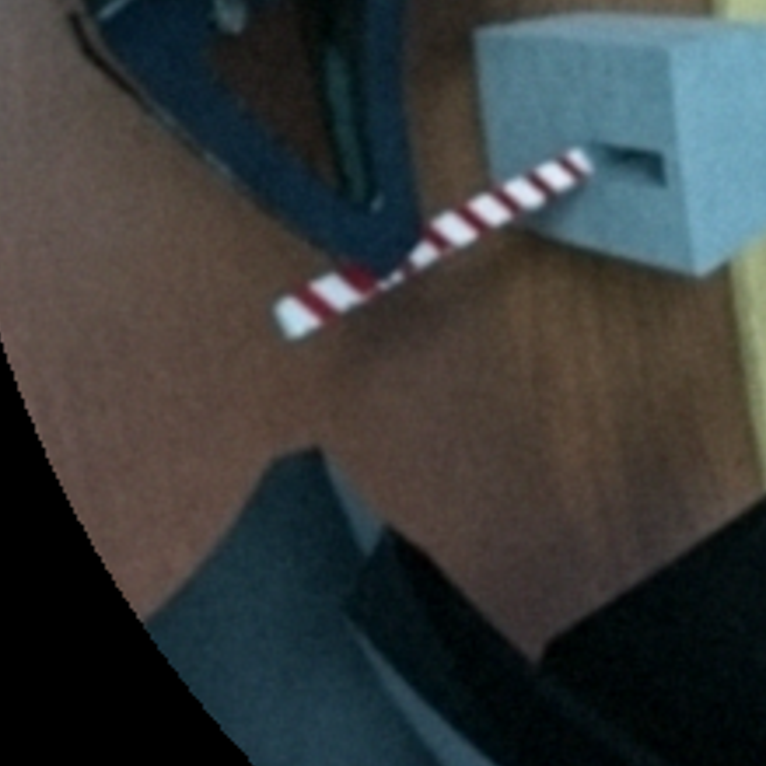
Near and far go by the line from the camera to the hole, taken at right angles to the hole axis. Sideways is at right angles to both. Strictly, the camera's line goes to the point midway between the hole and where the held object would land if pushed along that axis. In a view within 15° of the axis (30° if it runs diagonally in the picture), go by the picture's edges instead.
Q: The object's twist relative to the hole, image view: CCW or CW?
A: CCW

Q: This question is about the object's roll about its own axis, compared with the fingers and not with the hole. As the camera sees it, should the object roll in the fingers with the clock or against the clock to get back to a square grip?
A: with the clock

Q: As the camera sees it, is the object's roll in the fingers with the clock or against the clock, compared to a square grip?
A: against the clock

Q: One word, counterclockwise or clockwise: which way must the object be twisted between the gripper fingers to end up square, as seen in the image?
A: clockwise

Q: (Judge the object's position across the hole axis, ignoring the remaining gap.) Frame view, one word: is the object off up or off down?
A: up

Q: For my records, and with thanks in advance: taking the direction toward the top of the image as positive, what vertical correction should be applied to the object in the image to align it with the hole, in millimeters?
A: -4 mm

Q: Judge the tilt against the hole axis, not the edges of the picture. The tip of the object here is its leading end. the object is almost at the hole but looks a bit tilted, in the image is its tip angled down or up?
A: its tip is angled up.

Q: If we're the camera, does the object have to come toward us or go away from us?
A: toward us

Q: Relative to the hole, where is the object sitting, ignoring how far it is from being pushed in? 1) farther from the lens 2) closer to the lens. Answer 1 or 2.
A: 1
